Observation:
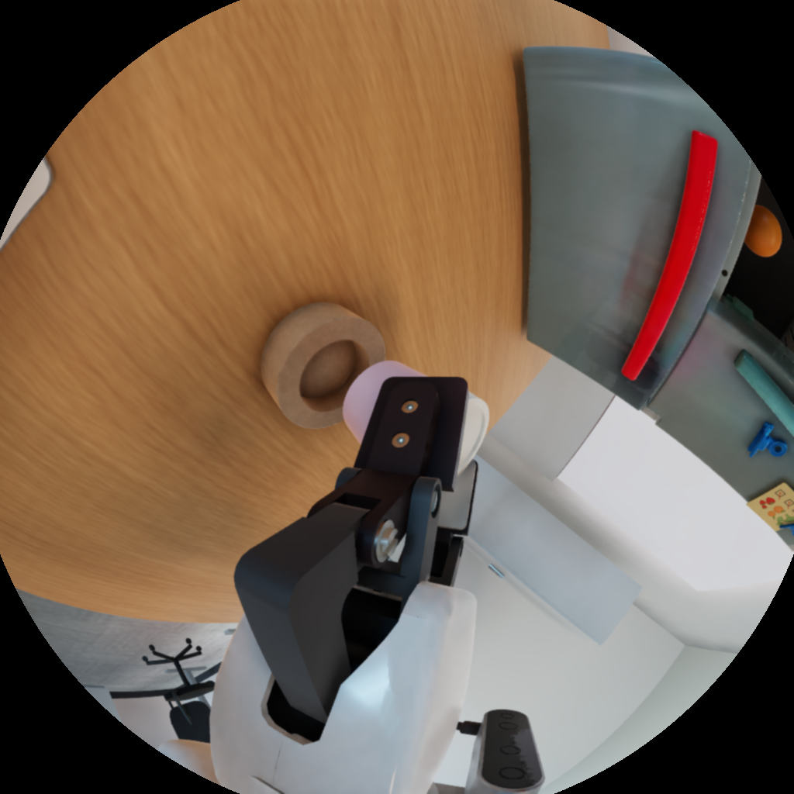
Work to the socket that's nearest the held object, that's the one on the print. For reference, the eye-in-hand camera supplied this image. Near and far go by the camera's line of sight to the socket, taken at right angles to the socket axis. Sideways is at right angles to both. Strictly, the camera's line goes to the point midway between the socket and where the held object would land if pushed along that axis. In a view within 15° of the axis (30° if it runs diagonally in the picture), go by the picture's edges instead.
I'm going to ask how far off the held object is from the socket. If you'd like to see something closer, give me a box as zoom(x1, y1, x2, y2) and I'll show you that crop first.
zoom(260, 270, 450, 460)
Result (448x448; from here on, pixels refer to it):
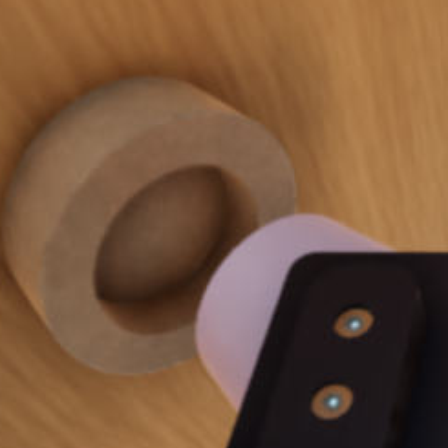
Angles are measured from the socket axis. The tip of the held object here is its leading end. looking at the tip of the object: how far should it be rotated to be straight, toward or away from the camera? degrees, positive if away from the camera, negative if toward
-6°
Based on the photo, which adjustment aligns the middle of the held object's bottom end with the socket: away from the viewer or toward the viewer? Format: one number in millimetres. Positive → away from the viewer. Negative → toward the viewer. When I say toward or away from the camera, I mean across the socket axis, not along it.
-2.1
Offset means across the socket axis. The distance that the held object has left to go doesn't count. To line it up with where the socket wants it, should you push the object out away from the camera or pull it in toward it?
Pull in
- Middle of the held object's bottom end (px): [282, 304]
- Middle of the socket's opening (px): [180, 253]
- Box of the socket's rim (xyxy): [93, 165, 258, 334]
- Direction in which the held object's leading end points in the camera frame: [-0.61, -0.48, 0.63]
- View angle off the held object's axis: 48 degrees
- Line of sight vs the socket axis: 45 degrees
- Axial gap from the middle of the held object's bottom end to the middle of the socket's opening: 32.4 mm
